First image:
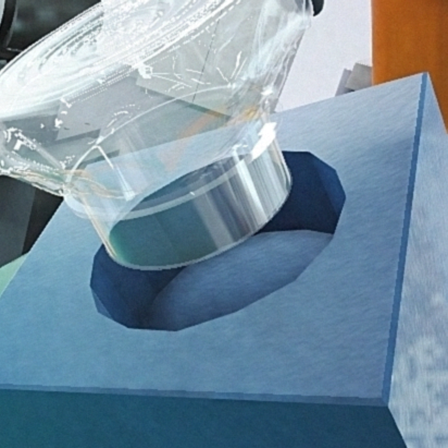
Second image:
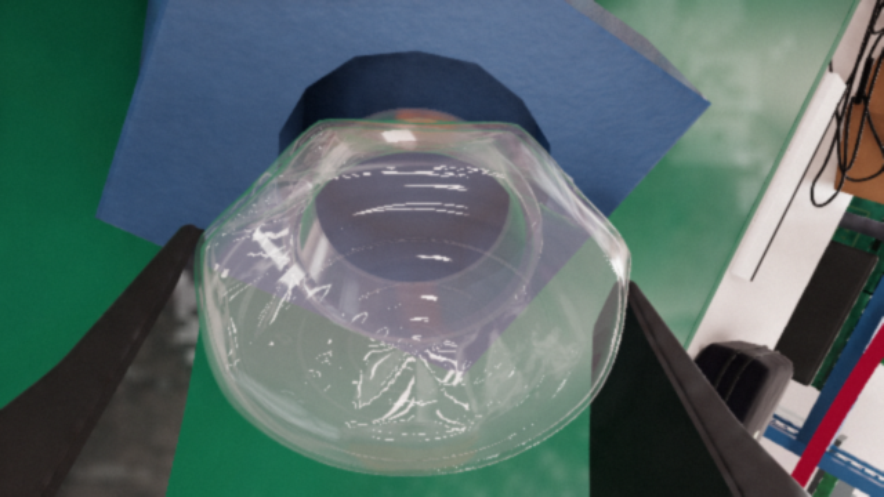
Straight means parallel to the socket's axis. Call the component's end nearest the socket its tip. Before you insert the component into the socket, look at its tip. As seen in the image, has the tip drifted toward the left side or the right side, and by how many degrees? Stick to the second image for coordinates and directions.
The left side, 3 degrees

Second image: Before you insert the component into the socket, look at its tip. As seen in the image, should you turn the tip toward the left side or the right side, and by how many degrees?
The right side, 3 degrees

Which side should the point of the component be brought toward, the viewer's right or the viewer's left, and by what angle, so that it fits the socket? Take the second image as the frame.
The viewer's right, 3°
